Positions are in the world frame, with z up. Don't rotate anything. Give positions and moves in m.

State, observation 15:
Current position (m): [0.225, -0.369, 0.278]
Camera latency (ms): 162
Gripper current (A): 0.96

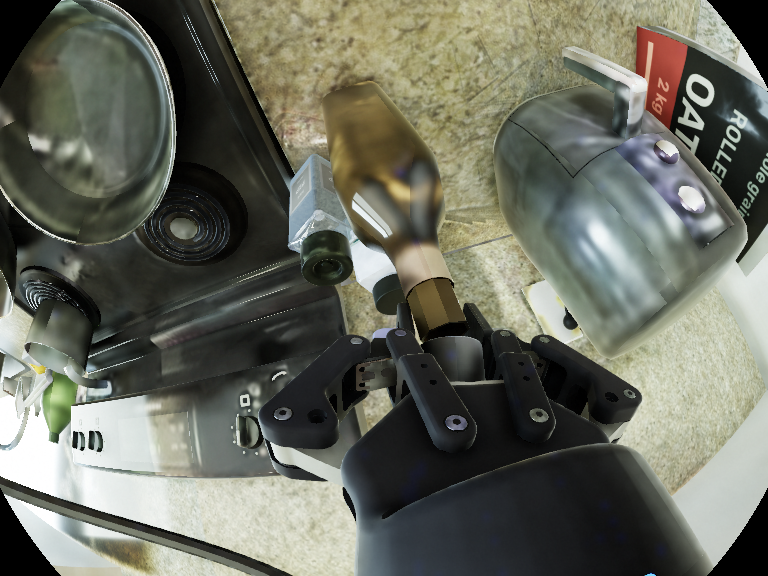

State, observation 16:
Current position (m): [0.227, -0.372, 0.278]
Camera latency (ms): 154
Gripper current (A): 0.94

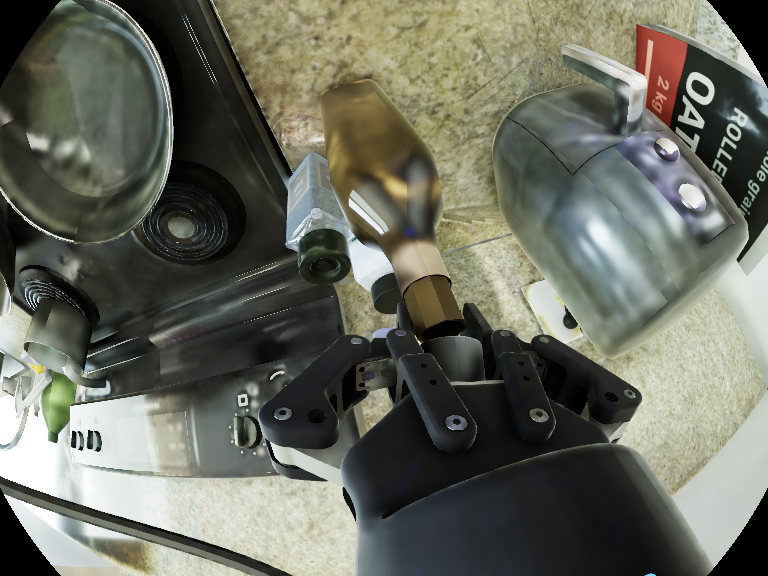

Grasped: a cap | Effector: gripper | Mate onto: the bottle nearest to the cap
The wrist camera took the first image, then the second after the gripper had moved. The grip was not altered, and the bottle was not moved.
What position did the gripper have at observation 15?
[0.225, -0.369, 0.278]
